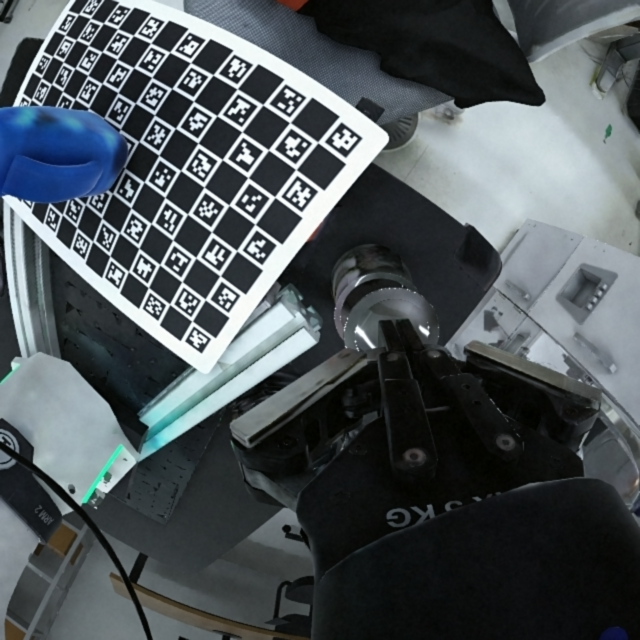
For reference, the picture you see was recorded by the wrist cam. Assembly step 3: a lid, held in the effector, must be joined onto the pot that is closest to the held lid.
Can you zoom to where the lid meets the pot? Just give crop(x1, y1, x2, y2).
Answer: crop(250, 190, 460, 400)
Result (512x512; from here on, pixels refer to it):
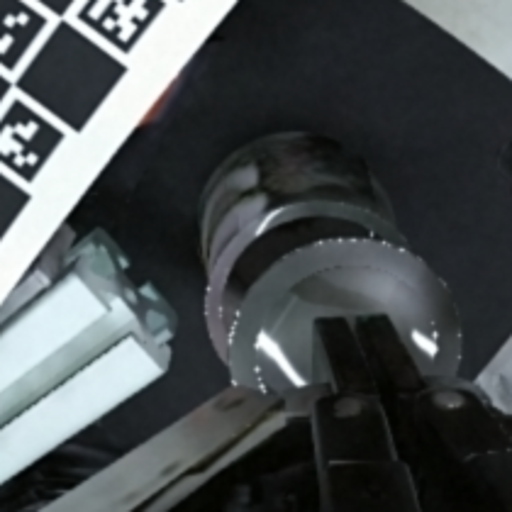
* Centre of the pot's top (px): (317, 309)
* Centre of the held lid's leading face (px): (346, 351)
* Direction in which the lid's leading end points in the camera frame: [0.08, -0.34, 0.94]
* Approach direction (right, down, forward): [0.08, -0.41, 0.91]
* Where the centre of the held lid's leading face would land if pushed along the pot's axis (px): (339, 327)
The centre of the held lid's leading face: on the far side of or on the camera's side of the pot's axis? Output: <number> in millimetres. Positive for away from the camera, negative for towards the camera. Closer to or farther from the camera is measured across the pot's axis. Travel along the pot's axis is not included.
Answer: +6
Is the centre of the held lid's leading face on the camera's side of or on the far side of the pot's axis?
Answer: Far side
